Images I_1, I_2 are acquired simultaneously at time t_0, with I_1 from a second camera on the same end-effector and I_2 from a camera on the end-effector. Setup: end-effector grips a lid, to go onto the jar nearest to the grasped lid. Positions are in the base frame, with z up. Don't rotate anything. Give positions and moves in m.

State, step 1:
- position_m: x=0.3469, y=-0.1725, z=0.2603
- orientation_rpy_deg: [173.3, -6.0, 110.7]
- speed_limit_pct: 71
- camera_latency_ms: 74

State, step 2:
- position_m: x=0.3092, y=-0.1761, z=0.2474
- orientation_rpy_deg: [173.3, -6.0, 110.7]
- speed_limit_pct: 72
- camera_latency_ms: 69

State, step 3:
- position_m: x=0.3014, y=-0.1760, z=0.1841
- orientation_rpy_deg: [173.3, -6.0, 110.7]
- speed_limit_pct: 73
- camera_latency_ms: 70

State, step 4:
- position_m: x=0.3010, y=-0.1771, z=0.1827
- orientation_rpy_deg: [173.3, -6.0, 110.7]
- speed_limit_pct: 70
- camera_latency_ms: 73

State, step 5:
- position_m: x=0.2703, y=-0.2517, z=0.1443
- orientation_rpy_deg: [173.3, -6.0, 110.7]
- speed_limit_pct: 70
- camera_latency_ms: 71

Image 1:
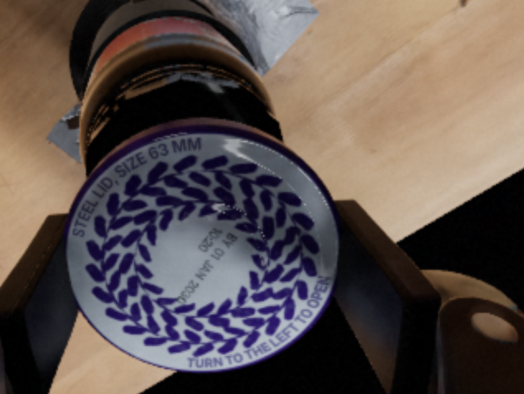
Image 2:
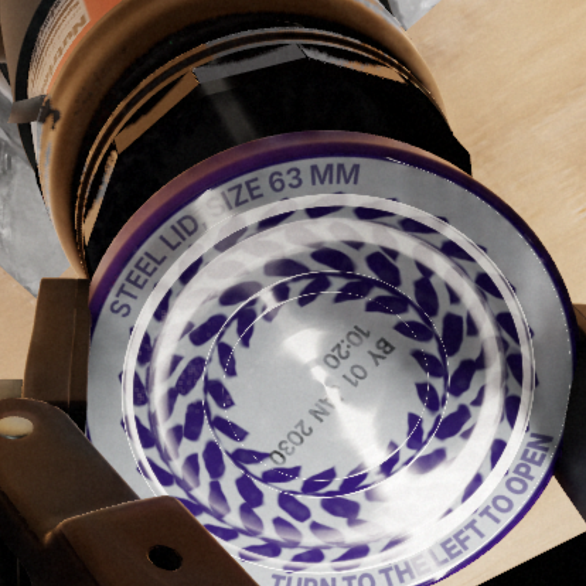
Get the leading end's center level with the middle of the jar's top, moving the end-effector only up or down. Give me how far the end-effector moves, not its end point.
x=0.0000, y=0.0000, z=-0.0186

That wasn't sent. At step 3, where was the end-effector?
x=0.3014, y=-0.1760, z=0.1841

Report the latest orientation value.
[173.3, -6.0, 110.7]
